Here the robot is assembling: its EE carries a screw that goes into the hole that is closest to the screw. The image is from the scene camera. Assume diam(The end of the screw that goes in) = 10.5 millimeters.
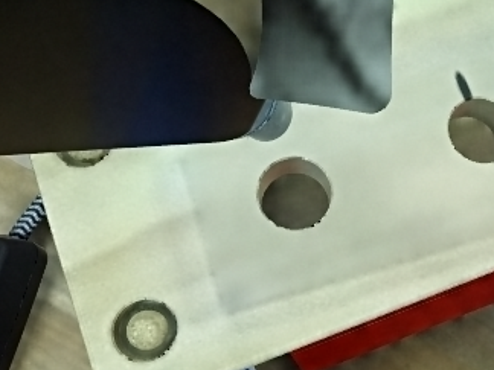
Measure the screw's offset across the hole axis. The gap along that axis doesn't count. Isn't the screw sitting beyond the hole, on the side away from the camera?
Yes
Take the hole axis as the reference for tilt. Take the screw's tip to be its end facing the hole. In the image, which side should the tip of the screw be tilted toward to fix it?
Left
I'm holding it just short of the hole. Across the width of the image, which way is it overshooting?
To the left.
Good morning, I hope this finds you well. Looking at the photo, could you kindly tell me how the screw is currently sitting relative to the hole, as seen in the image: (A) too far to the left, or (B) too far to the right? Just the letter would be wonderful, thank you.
A
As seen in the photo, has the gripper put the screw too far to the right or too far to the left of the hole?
It has put it too far to the left.
